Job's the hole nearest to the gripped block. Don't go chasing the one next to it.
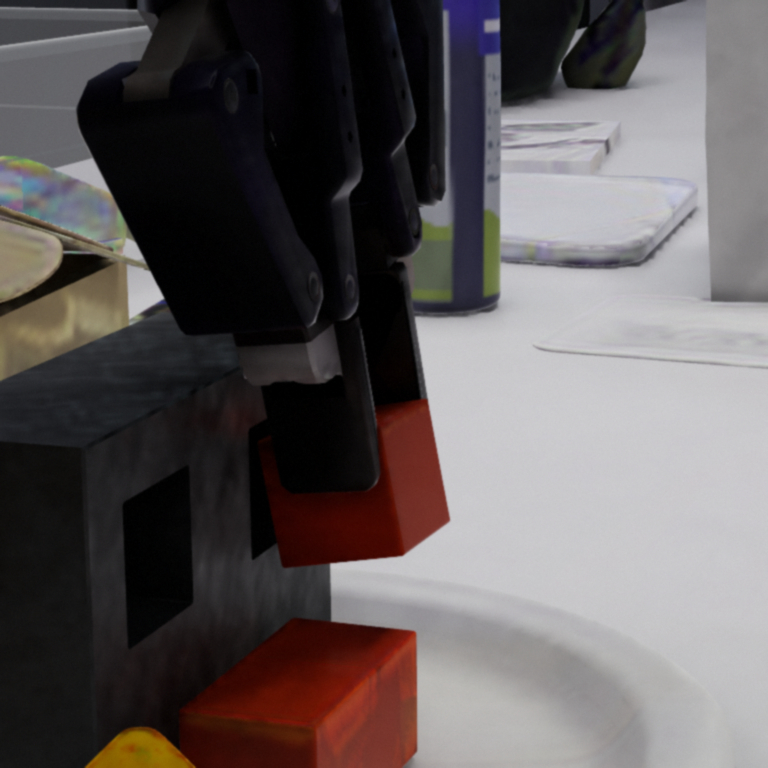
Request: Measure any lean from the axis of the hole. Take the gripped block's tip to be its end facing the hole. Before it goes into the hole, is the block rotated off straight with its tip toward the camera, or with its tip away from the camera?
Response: It's rotated with its tip away from the camera.
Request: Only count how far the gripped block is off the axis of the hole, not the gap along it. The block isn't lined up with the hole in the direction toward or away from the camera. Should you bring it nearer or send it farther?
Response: Farther
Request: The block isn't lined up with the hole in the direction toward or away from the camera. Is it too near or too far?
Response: Too near
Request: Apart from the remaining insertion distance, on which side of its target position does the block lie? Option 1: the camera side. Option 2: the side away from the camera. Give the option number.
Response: 1
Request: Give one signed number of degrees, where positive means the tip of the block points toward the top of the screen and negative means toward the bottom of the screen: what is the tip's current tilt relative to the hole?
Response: -10
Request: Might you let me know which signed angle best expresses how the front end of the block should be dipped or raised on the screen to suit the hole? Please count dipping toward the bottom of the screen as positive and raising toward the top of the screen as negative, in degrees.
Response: -10°
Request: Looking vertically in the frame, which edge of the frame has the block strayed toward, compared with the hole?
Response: The bottom edge
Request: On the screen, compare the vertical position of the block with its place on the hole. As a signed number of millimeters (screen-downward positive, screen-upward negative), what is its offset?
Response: +2 mm
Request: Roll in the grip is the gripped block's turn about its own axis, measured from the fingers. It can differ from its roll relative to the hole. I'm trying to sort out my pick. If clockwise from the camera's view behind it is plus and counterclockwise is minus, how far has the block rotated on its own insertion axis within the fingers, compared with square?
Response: 9°
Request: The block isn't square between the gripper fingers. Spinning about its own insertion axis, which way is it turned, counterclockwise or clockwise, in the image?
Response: clockwise
